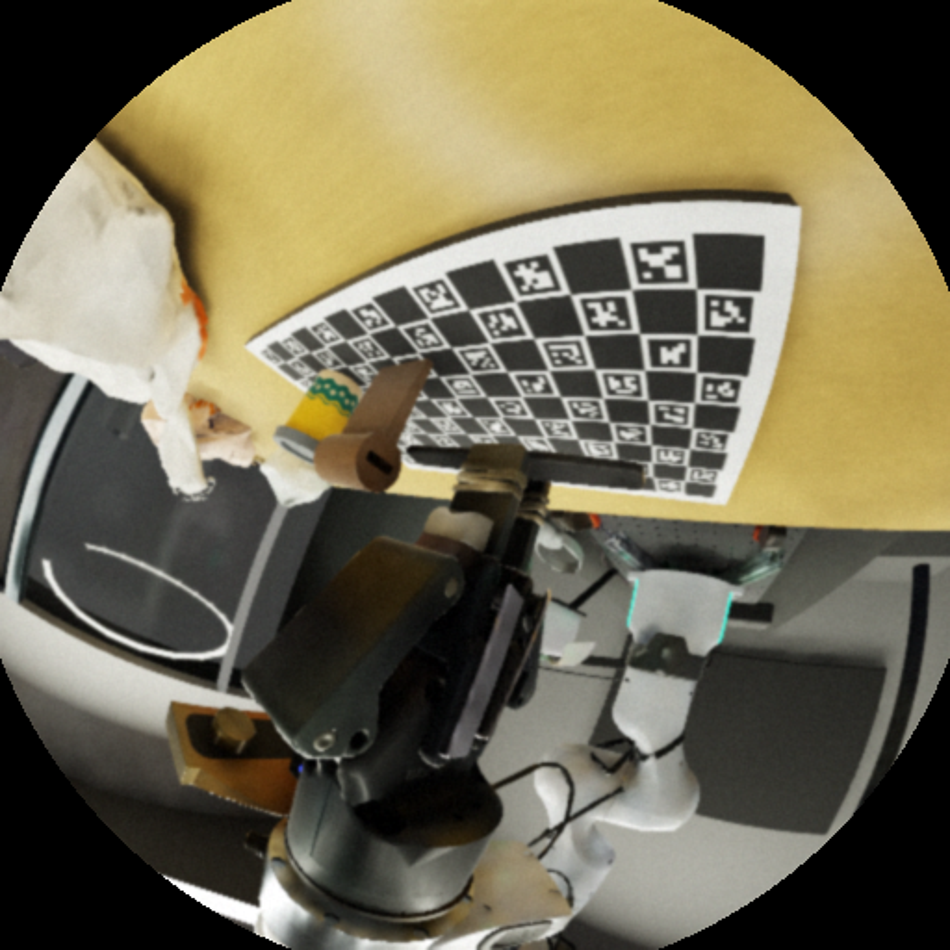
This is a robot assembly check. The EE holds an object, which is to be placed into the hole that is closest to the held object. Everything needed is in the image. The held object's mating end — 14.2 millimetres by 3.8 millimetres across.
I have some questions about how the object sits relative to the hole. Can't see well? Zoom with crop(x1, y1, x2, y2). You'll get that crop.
crop(320, 370, 510, 560)
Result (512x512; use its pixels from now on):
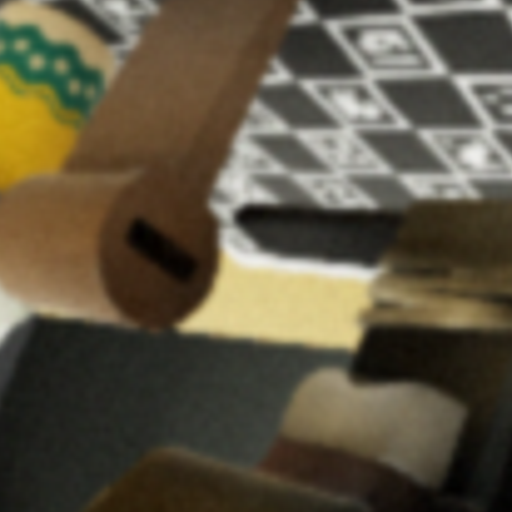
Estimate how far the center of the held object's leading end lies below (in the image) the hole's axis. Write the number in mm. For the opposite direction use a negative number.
-4.9
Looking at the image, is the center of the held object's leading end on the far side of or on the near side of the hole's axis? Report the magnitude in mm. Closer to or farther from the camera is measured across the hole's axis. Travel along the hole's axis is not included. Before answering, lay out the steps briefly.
Leading end at [250, 229], hole at [162, 251]
Gap along the axis ≈ 1.4 mm
Pushed straight in, it lands at [245, 229]
Its miss has a component of 80.5 px to the far side
Scale that way ≈ 4.49 px/mm
Offset = 80.5 / 4.49 = 17.9 mm
Final answer: Far side, 17.9 mm
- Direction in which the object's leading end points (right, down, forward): [-0.79, -0.10, 0.61]
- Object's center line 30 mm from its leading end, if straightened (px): [379, 238]
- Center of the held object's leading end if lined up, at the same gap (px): [167, 252]
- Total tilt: 1 degree
